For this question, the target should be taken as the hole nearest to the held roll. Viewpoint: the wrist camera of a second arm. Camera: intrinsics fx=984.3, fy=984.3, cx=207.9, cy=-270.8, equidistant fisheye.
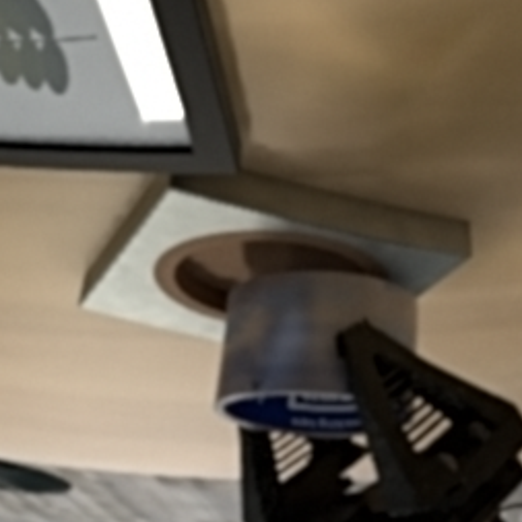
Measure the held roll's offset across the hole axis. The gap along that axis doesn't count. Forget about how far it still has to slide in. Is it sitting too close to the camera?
No
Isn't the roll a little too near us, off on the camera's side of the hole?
No
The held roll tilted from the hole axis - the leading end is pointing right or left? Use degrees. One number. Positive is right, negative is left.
+2.1
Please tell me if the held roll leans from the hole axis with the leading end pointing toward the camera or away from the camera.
Toward
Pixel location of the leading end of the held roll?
(323, 305)
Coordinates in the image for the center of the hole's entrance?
(271, 284)
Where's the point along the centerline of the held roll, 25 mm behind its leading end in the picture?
(319, 357)
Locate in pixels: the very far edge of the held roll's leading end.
(320, 334)
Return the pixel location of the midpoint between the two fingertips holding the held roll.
(291, 348)
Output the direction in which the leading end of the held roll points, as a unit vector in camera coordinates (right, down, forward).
[0.13, -0.59, 0.79]
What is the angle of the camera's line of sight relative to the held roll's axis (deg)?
69.9 degrees
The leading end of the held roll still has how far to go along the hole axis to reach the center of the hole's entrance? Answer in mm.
4.5 mm
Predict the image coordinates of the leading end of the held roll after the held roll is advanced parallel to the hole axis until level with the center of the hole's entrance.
(323, 296)
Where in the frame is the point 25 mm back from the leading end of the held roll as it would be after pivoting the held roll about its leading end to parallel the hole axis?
(321, 355)
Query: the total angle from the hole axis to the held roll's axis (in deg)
4.6 degrees
